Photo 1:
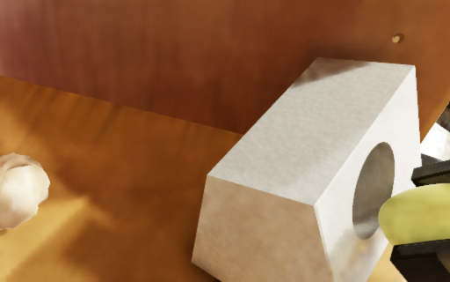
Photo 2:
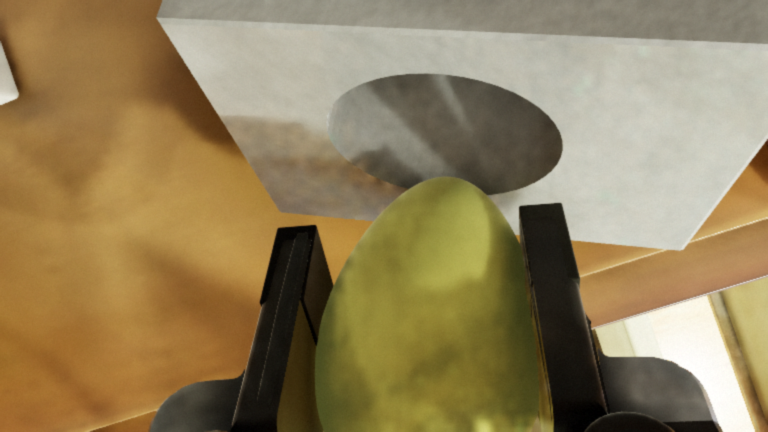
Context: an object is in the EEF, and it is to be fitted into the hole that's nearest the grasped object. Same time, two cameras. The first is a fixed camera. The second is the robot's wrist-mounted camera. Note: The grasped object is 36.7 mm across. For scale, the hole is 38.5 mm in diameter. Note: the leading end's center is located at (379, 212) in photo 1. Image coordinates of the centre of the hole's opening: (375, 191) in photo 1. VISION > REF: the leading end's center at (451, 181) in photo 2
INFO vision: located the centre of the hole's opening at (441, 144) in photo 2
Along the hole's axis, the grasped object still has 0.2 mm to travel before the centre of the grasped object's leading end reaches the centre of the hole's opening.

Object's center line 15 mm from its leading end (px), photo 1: (417, 223)
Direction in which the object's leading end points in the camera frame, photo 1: [-0.77, -0.17, 0.61]
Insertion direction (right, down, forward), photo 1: [-0.77, -0.18, 0.61]
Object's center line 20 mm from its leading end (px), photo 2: (438, 286)
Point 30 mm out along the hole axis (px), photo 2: (416, 321)
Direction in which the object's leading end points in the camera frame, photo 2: [0.15, -0.91, 0.39]
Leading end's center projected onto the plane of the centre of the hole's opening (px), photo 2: (451, 180)
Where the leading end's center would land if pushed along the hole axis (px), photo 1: (379, 212)
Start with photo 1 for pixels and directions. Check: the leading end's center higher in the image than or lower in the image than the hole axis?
Lower
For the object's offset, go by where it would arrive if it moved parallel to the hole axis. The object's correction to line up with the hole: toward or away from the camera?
Toward
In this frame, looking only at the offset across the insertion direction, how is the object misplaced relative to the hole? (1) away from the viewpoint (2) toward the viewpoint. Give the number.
1
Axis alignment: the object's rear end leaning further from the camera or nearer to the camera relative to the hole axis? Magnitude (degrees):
0°
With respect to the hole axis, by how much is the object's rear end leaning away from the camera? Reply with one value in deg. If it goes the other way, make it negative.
0
